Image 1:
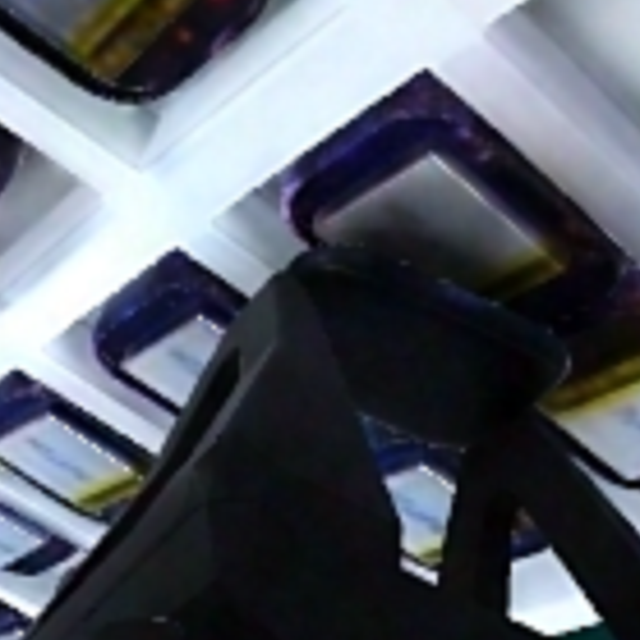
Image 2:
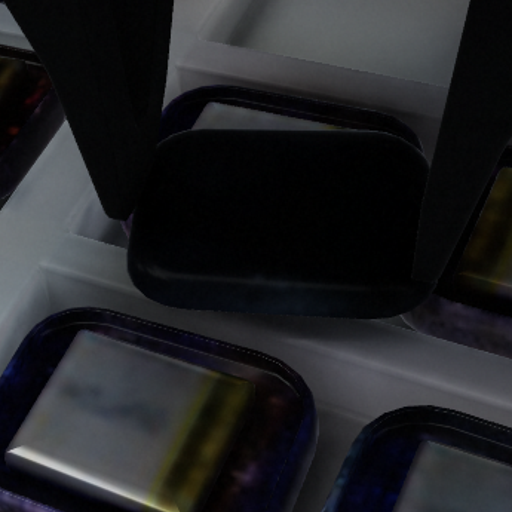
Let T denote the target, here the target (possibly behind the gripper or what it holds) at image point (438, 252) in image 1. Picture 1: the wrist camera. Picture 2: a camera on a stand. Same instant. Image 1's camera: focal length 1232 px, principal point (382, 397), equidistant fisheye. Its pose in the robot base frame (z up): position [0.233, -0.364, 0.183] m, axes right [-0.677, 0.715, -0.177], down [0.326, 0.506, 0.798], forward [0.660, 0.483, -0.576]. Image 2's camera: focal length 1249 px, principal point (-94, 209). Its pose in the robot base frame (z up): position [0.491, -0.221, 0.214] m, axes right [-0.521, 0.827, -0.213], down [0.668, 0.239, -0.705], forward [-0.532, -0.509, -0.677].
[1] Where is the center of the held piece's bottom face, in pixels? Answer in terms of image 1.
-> (403, 350)
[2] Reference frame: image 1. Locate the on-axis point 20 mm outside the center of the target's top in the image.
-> (416, 358)
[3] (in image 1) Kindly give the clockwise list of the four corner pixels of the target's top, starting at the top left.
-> (305, 234), (433, 152), (572, 272), (442, 337)
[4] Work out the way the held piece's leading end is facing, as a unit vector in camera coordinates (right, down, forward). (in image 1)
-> [0.18, -0.82, 0.55]
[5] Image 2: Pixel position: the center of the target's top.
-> (258, 160)
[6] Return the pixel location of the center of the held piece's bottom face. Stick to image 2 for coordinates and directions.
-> (279, 220)
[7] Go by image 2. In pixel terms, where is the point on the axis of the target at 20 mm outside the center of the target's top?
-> (255, 69)
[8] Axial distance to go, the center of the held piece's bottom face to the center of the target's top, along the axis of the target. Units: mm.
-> 4 mm
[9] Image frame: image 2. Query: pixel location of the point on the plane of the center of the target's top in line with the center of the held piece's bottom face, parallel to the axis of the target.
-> (279, 239)
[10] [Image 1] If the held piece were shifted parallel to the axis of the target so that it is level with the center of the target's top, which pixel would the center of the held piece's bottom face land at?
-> (408, 328)
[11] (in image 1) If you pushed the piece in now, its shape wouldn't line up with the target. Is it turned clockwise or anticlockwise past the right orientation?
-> It's turned anticlockwise past it.
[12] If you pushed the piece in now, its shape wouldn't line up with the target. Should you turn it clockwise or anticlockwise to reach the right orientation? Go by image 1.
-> Turn it clockwise.
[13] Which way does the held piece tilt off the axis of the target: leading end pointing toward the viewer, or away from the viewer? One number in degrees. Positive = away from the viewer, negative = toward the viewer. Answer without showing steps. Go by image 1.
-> -2
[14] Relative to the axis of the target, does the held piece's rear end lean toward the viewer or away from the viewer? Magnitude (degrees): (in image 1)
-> away, 2°
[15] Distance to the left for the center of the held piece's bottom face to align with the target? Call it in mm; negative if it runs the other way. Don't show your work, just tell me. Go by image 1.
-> -2
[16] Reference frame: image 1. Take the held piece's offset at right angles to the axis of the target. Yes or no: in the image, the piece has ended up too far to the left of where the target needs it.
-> Yes
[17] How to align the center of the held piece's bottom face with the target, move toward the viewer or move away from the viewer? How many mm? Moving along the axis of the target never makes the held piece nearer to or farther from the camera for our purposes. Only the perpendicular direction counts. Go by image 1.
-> toward, 19 mm
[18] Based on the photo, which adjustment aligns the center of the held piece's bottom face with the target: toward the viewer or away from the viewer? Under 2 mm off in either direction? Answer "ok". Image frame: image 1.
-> toward
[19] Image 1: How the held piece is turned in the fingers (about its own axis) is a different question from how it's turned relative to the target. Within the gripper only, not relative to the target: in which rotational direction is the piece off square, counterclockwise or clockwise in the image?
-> Counterclockwise
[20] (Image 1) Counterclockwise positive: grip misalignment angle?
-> +11°
